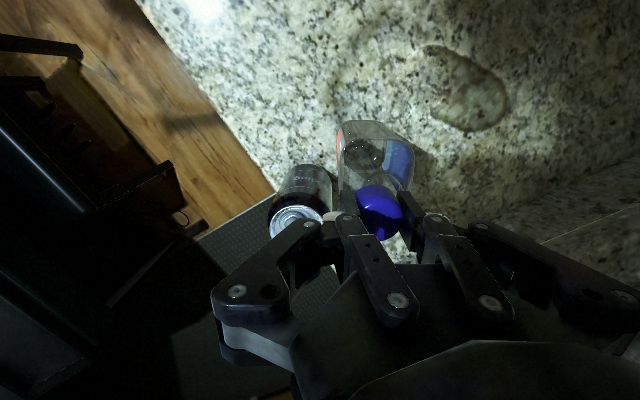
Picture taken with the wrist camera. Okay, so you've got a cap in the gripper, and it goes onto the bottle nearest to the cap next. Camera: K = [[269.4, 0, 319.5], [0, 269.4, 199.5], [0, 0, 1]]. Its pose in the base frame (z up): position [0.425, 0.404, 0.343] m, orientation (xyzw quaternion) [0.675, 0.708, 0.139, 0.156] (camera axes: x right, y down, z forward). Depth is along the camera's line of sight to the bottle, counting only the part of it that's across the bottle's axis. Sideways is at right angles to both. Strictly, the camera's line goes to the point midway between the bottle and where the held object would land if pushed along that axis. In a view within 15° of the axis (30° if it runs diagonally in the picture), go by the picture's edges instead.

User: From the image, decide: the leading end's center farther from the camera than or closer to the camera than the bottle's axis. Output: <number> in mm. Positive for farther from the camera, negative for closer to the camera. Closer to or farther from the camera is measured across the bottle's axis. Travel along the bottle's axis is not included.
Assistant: -5.1
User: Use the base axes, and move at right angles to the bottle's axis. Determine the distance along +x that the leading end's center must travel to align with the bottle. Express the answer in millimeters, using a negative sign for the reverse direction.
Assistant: -0.3
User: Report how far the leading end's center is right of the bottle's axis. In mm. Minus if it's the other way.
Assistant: -10.6
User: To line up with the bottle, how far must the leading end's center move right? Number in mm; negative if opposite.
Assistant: 10.6
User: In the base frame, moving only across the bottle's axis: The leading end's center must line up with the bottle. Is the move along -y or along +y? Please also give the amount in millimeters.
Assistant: 11.8 mm +y
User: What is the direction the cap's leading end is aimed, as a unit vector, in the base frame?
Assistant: [-0.08, -0.06, -1.00]
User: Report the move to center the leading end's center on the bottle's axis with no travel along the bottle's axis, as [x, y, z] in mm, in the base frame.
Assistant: [-0.3, 11.8, 0.0]
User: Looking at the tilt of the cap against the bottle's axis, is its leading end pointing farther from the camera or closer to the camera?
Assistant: Closer
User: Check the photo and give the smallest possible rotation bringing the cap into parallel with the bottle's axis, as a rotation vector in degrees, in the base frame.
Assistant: [3, -4, 0]
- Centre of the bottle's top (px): (386, 198)
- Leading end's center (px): (372, 206)
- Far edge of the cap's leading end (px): (380, 224)
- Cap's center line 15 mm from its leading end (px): (377, 218)
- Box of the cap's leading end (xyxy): [347, 184, 396, 226]
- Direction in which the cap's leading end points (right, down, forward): [-0.02, -0.48, 0.88]
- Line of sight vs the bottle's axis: 26°
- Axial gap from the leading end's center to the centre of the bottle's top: 13.3 mm
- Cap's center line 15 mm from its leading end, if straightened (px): (375, 217)
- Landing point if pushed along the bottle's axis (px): (369, 197)
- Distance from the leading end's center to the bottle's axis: 11.8 mm
